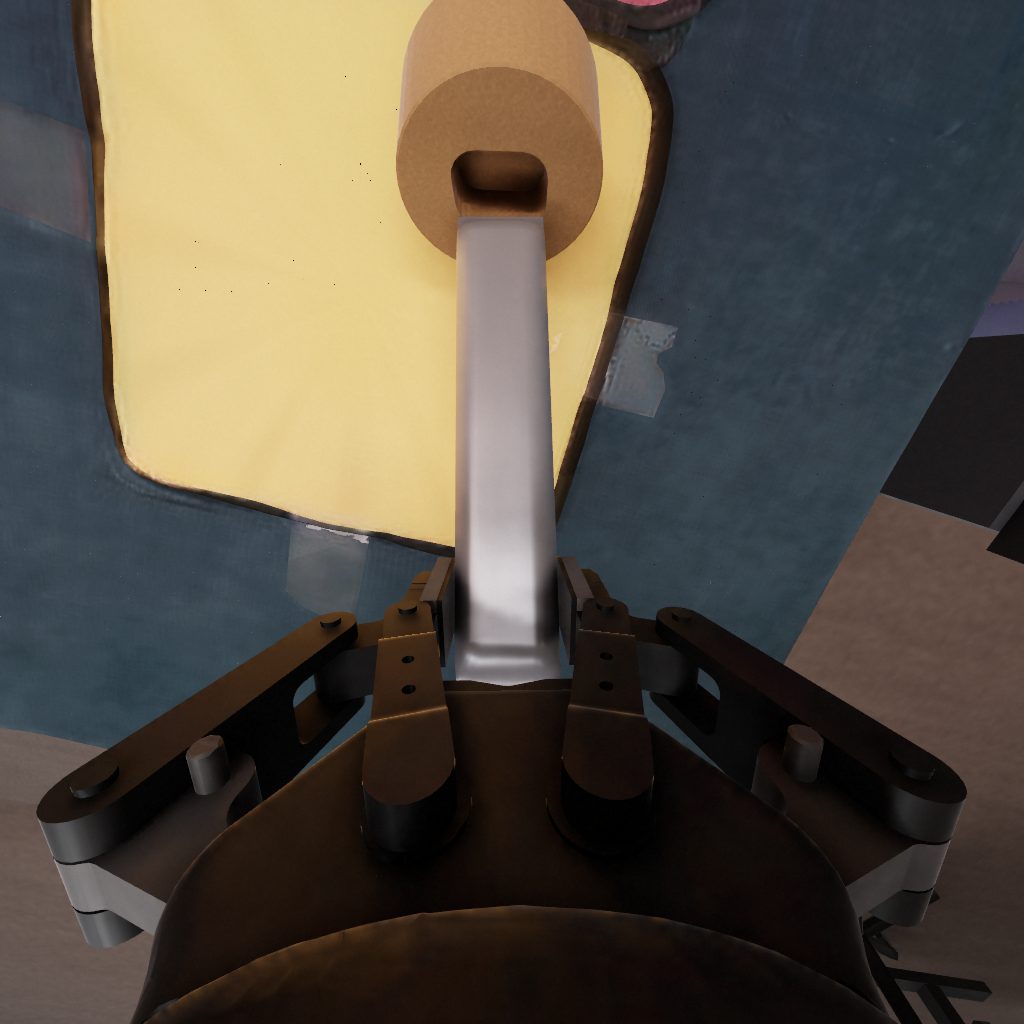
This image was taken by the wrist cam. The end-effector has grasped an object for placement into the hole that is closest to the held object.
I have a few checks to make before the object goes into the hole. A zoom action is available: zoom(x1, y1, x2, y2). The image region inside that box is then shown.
zoom(230, 90, 700, 560)
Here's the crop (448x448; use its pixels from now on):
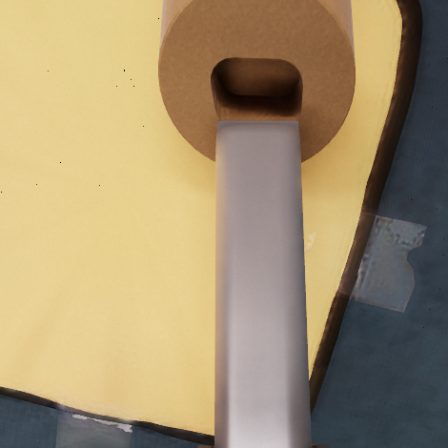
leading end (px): [258, 120]
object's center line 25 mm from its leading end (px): [259, 170]
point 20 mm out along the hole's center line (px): [257, 136]
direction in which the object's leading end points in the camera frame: [-0.02, -0.99, 0.16]
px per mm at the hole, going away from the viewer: 2.3
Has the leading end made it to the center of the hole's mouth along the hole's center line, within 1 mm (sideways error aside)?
yes
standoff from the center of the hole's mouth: 0.4 mm
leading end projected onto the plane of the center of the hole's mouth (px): [258, 119]
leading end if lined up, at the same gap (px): [257, 98]
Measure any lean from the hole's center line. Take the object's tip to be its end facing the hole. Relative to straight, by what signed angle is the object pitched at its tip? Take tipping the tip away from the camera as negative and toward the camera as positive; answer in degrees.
+3°
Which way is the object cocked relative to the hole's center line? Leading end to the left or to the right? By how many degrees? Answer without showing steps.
1 deg left
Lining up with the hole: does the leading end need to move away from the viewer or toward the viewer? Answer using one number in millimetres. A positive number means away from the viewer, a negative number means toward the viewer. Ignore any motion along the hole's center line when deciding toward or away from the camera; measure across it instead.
-10.2
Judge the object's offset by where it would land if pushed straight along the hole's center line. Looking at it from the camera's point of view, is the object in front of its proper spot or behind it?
behind
